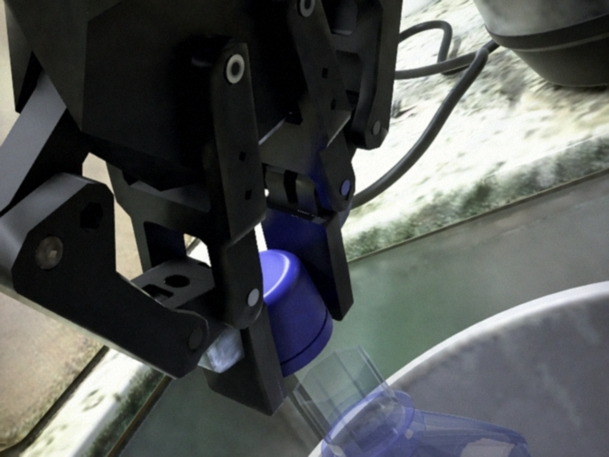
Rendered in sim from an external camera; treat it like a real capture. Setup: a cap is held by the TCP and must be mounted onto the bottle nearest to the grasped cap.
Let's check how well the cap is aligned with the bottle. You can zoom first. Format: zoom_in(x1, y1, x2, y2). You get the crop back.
zoom_in(230, 227, 460, 457)
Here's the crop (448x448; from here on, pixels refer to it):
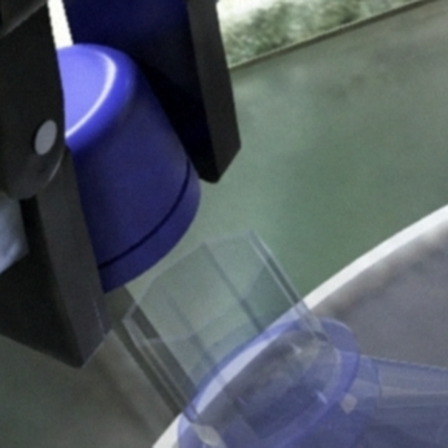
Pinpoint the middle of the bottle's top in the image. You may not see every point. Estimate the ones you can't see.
(195, 286)
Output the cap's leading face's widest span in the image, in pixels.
220 px
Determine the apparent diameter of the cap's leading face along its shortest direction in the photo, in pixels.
123 px
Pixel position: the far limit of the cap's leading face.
(68, 173)
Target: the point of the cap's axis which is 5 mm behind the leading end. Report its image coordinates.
(85, 198)
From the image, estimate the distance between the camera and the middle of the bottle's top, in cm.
25.4 cm
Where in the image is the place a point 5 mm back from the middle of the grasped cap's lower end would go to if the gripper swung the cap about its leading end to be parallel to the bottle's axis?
(80, 197)
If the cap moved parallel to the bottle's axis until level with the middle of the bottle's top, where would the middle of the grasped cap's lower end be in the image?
(170, 325)
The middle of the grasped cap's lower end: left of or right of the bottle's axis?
Left
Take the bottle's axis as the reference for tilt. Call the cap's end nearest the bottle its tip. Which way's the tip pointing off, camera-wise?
Away from the camera.
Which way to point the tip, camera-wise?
Toward the camera.
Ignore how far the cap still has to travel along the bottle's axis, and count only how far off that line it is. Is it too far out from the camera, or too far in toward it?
Too far in toward the camera, 5.4 mm.
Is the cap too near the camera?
Yes
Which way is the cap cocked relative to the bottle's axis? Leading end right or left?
Left
